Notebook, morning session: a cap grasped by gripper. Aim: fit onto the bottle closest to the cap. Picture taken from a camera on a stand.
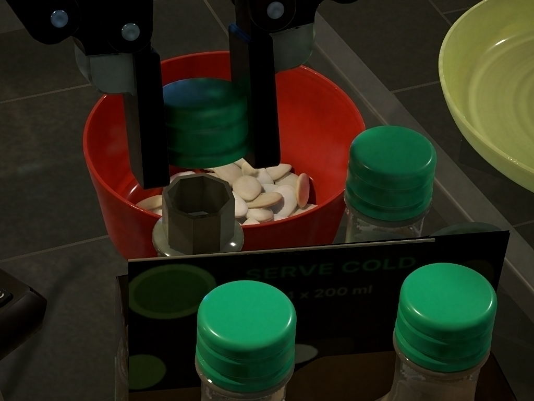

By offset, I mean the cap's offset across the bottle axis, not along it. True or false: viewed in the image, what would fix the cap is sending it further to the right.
False
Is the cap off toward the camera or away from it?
toward
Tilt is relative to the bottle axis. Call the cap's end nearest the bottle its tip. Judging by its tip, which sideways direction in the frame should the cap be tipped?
Left
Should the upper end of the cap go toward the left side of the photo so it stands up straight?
No
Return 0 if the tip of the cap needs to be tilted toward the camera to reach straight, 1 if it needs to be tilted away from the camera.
1
